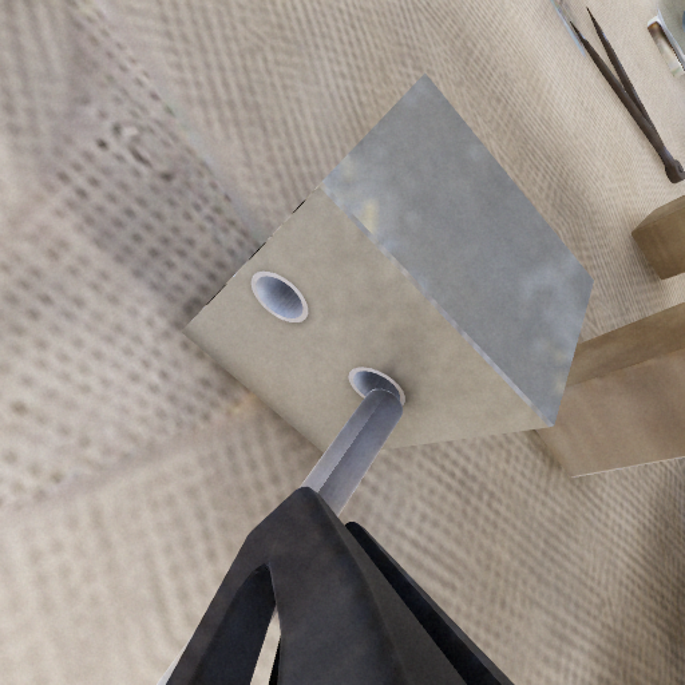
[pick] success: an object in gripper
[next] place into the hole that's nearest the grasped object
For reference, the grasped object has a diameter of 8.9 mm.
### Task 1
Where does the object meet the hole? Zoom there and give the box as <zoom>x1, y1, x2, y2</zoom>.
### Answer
<zoom>280, 340, 460, 520</zoom>
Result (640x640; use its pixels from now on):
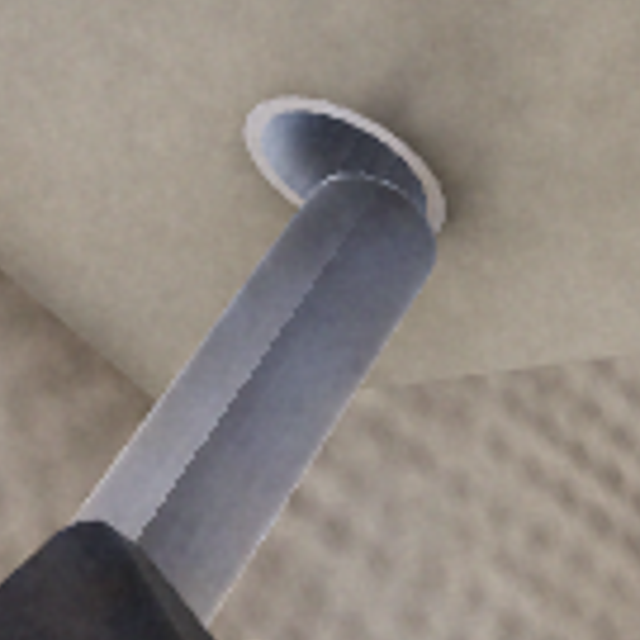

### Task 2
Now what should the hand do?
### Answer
Tilt the object's tail end 5 degrees right and 5 degrees to the far side, pivoting on its leading end. Move the object 3.5 mm left. Then slide it straight in.

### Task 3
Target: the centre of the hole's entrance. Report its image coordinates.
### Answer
x=342, y=172

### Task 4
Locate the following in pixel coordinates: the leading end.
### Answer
x=383, y=213

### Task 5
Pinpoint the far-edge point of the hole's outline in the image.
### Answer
x=322, y=212

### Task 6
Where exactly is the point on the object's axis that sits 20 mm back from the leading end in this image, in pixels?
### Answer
x=217, y=458

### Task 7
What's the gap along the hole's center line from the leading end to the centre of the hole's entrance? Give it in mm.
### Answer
1.0 mm

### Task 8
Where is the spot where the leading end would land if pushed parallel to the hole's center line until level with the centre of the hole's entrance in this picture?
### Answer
x=389, y=202

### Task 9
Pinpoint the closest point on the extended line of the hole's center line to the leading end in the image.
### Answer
x=336, y=184
